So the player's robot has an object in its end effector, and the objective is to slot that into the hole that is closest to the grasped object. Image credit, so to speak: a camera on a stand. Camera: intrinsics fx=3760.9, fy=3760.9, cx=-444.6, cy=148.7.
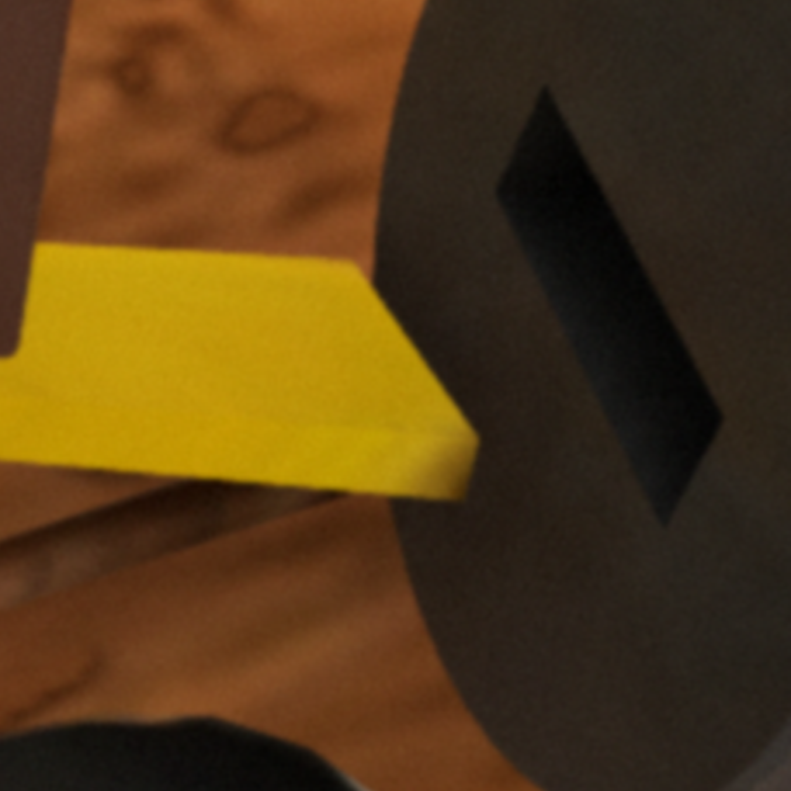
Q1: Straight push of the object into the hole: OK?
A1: No. Swing the object's tail end 2.4 degrees toward the bottom of the picture and 4.4 degrees toward the viewer, pivoting on its leading end. Roll it 17.6 degrees clockwise, as seen from its tail end. Shift the object 3 mm toward the top of the picture and 1 mm toward the viewer. Then slide it straight in.
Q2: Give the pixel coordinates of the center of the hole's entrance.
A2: [602, 299]
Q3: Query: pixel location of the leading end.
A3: [406, 375]
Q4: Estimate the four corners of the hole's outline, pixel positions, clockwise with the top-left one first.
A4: [544, 83], [724, 418], [663, 530], [494, 192]
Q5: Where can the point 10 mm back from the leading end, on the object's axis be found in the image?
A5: [152, 357]
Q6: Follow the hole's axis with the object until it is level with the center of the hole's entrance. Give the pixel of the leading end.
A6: [582, 379]
